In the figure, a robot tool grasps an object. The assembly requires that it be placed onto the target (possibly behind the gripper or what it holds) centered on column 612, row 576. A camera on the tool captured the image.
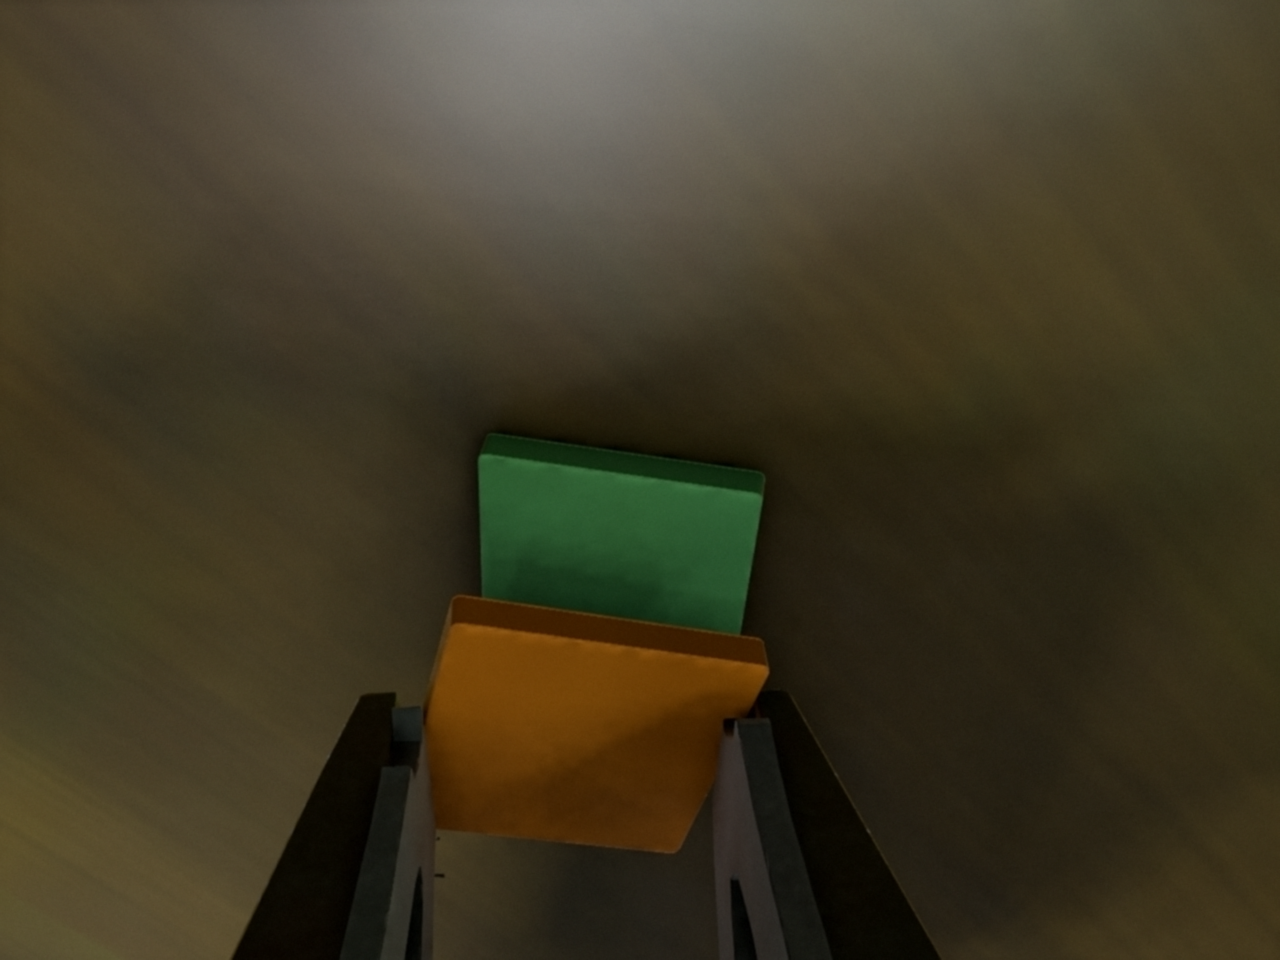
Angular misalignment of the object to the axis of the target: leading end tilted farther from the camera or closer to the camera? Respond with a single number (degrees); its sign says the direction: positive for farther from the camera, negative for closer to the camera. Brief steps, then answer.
If it were straight, the object would be seen about 53° from end-on
It's seen about 50° from end-on
Its rear end leans 53 - 50 = 3° closer to the camera, so its leading end points farther from the camera
Answer: 3
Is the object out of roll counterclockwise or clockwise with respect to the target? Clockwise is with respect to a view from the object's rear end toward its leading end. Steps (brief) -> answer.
Across its leading end, its midline runs from (423, 700) to (716, 736)
Matched to the target, that would run from (421, 722) to (723, 716)
So it's rolled about 13° clockwise
Answer: clockwise
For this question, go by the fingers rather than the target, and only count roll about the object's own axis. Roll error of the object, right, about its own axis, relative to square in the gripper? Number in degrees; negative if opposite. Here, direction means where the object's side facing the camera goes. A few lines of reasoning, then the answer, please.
Across its leading end, its midline runs from (423, 700) to (716, 736)
Square in the fingers, that would run from (421, 724) to (723, 713)
So it's rolled about 14° right
Answer: 14
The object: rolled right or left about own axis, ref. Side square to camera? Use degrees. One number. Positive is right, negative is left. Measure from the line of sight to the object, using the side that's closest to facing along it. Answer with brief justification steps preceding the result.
Across its leading end, its midline runs from (423, 700) to (716, 736)
Square to the camera, that would run from (422, 728) to (723, 710)
So it's rolled about 16° right
Answer: 16
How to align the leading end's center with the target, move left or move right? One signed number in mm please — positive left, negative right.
-0.4
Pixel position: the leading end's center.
(574, 719)
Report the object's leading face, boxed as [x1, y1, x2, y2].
[398, 592, 765, 823]
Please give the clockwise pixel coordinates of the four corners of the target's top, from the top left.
(476, 454), (764, 495), (732, 683), (482, 644)
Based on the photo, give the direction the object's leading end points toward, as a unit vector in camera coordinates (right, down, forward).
[-0.08, -0.64, 0.76]
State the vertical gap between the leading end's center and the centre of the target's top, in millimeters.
16.7 mm
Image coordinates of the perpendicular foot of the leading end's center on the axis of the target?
(579, 720)
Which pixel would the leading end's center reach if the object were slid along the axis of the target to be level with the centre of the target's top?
(608, 574)
